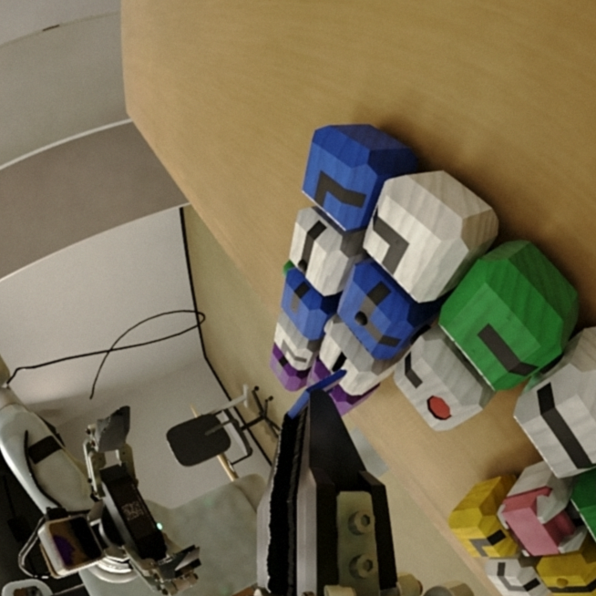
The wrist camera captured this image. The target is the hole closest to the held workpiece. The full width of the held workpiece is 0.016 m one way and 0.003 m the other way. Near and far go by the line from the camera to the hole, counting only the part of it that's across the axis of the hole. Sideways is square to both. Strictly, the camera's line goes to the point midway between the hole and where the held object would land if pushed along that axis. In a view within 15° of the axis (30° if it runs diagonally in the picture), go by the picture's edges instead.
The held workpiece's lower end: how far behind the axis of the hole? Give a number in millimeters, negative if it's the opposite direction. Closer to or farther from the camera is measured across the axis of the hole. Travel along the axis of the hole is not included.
-5.3
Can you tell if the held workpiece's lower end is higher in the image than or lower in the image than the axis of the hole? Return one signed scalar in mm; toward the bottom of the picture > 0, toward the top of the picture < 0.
5.7
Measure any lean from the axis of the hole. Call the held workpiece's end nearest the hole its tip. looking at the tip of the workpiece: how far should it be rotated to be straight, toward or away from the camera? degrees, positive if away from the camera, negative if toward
-19°
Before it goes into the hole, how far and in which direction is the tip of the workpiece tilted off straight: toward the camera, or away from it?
19° away from the camera
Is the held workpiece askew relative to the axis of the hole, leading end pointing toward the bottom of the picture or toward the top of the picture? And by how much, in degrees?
0 deg
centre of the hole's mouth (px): [337, 364]
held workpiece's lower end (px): [338, 381]
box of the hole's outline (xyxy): [330, 351, 346, 375]
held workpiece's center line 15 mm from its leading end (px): [312, 396]
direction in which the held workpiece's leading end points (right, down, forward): [0.68, -0.23, 0.70]
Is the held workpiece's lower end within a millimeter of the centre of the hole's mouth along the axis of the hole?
no
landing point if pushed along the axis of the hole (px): [350, 373]
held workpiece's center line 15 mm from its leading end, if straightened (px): [306, 400]
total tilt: 19 deg
